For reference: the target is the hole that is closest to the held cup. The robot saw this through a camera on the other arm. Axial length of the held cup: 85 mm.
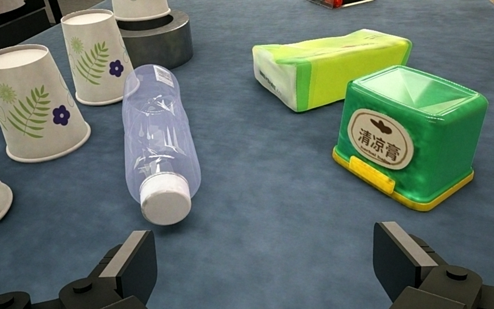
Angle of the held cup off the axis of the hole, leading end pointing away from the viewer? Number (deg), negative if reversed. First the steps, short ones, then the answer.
If it were straight, the held cup would be seen about 75° from end-on
It's seen about 79° from end-on
Its top leans 79 - 75 = 4° away from the viewer, so its leading end points toward the viewer
So: -4
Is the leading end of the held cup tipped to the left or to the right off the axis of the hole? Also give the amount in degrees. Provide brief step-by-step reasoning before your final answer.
Leading end at (141, 14)
10 mm back along its center line: (139, 6)
If it were straight, that would be at (139, 6)
The difference has a component of 0.1 px to the right
At about 0.8 px/mm, that's 0.1 / 0.8 = 0.1 mm
Its top leans asin(0.1 / 10) = 1° that way, so its leading end points to the left
So: Left, 1°
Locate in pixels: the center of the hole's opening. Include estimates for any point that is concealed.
(144, 21)
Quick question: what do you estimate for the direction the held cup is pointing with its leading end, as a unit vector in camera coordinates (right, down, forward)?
[0.05, 0.84, 0.54]
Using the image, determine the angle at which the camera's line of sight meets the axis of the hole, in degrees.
74°
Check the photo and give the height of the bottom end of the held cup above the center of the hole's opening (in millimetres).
9.4 mm
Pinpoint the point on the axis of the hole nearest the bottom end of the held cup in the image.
(142, 13)
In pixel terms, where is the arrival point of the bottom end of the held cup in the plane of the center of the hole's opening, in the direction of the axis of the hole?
(142, 22)
